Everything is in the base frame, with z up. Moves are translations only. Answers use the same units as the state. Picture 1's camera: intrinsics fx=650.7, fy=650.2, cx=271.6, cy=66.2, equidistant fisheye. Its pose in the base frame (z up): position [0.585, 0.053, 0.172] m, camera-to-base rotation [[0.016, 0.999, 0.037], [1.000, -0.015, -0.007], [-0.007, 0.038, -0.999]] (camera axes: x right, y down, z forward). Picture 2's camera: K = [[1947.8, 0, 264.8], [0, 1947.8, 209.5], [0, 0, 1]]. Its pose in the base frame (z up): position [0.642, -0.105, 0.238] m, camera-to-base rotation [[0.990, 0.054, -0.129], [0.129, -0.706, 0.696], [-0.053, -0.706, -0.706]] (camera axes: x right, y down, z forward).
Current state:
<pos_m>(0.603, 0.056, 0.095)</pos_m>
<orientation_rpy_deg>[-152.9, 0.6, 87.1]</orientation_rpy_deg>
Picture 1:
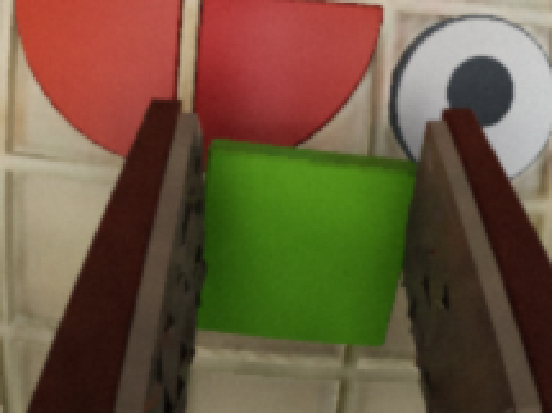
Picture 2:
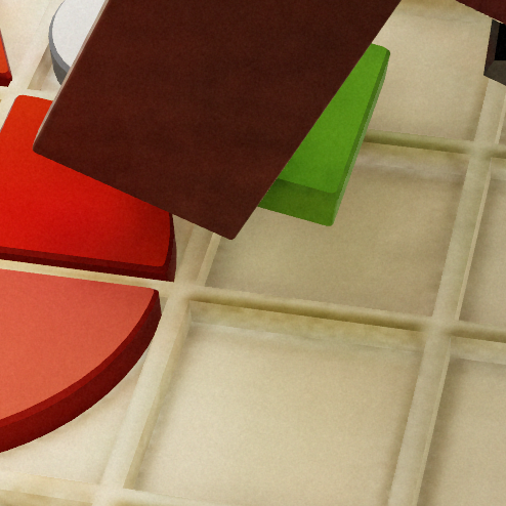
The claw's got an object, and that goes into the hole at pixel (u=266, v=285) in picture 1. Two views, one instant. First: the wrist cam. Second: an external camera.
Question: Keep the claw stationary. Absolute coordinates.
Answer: (0.603, 0.056, 0.095)
